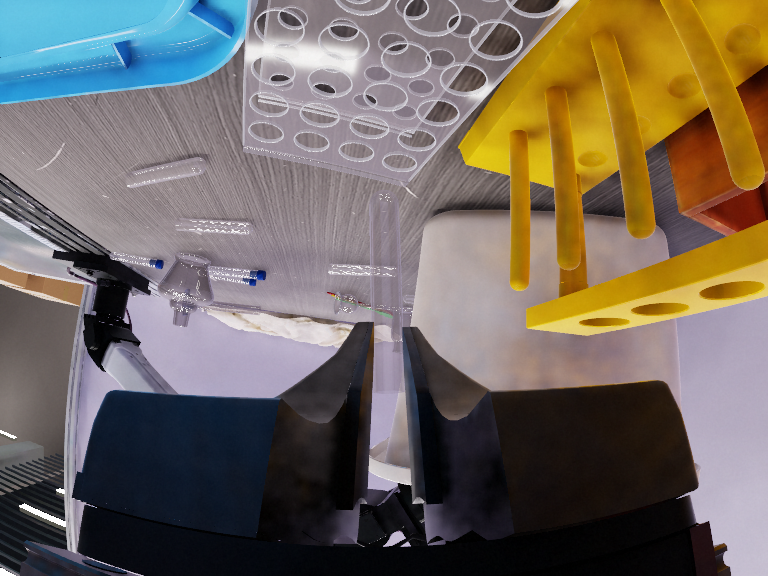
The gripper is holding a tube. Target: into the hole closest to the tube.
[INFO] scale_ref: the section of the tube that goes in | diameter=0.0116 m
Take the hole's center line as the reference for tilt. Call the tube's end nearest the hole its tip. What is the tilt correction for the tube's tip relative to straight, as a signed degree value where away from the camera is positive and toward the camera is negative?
+4°
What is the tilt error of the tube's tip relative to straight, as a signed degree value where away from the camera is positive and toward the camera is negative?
-4°
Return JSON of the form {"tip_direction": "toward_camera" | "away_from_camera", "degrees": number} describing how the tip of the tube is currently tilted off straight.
{"tip_direction": "toward_camera", "degrees": 4}
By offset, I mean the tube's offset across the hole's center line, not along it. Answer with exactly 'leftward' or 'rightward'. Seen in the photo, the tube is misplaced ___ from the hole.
leftward
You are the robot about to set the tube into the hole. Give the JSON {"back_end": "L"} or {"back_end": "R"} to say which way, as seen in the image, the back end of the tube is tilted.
{"back_end": "R"}
